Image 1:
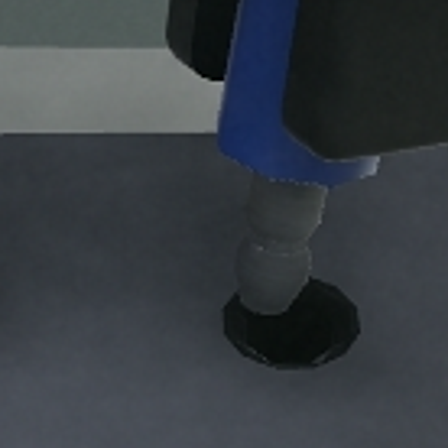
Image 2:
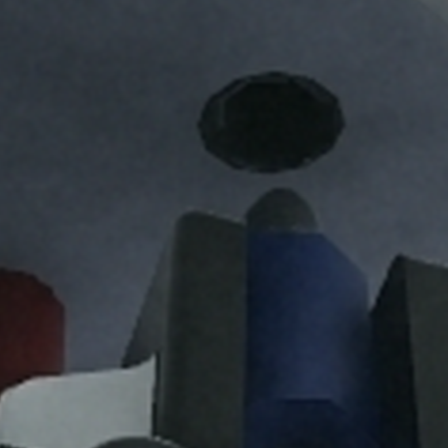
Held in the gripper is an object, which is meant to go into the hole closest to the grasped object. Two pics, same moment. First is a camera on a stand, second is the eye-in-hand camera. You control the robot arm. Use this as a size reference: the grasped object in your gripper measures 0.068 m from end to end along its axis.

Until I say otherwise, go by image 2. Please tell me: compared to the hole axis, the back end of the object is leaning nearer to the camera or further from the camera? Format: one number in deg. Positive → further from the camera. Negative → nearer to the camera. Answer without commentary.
-17
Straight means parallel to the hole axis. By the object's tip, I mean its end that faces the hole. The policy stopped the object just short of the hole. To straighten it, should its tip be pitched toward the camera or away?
Its tip should be pitched toward the camera.
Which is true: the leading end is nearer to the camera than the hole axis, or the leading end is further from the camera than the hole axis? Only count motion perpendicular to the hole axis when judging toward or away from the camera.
further
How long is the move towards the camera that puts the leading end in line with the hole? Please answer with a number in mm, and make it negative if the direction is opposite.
6
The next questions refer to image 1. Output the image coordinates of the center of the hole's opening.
[290, 320]
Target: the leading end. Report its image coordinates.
[263, 305]
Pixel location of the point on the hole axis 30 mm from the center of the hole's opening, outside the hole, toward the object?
[302, 101]
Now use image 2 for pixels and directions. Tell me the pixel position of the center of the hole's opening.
[271, 124]
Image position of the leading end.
[280, 207]
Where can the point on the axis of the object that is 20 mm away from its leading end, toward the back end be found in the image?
[283, 311]
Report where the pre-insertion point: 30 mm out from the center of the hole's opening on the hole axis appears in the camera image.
[289, 344]
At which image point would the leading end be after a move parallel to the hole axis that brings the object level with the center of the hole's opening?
[276, 161]
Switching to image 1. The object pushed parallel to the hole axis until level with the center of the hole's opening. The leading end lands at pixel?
[261, 350]
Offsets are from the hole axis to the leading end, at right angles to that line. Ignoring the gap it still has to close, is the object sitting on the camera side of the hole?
Yes
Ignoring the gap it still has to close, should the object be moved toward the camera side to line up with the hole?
No
